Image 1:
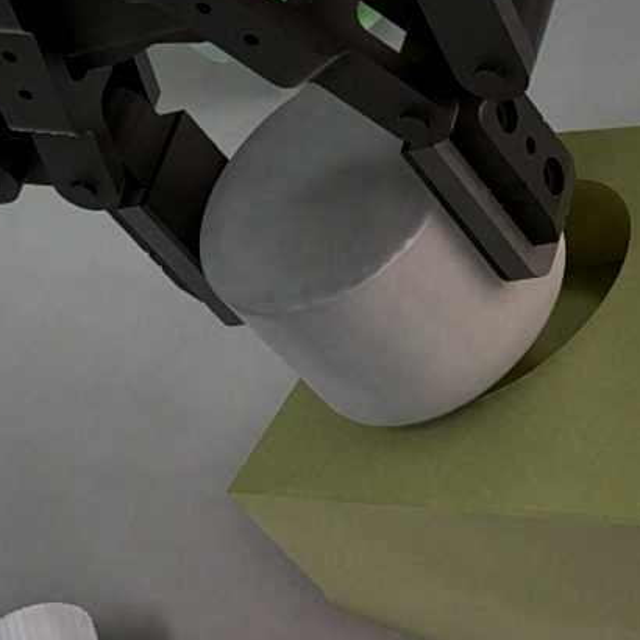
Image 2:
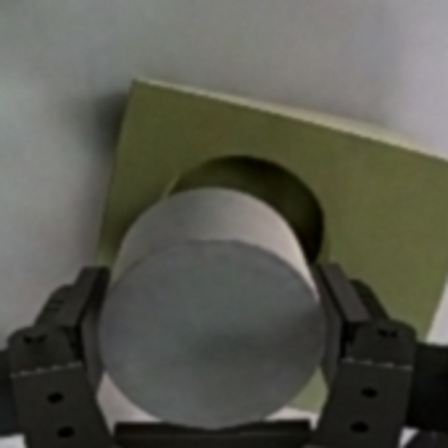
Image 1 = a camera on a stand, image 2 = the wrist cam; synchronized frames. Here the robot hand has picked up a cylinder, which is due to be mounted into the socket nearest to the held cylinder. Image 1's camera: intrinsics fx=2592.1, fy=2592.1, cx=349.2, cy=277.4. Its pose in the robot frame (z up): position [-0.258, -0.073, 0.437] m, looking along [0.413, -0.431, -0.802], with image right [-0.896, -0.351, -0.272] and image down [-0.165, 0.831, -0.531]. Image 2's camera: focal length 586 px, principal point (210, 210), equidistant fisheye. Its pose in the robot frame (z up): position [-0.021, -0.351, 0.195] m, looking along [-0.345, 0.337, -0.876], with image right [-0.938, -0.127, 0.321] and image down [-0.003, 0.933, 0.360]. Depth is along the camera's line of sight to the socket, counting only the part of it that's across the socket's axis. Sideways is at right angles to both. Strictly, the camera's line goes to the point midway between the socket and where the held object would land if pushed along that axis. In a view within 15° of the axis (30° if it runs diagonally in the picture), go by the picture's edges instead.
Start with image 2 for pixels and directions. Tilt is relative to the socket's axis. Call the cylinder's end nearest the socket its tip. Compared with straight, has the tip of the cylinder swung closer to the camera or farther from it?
closer
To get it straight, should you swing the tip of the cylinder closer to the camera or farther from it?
farther
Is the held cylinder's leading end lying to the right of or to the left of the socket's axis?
left
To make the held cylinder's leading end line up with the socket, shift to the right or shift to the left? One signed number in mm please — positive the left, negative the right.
-5.8
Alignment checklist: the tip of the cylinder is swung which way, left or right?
left
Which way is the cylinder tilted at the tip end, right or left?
Left
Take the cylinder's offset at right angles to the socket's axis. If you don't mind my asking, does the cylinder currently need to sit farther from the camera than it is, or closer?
closer
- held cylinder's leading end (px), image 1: (437, 302)
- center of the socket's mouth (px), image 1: (502, 290)
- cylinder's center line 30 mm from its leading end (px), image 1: (348, 206)
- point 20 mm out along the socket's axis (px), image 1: (440, 216)
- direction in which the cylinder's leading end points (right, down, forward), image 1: [0.53, 0.56, 0.63]
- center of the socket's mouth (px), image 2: (238, 247)
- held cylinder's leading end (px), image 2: (209, 275)
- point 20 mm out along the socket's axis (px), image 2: (234, 266)
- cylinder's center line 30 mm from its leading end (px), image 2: (211, 329)
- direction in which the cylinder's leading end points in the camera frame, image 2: [-0.02, -0.33, 0.94]
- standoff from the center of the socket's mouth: 6.6 mm
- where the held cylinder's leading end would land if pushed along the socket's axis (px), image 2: (212, 269)
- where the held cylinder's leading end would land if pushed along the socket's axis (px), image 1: (457, 326)
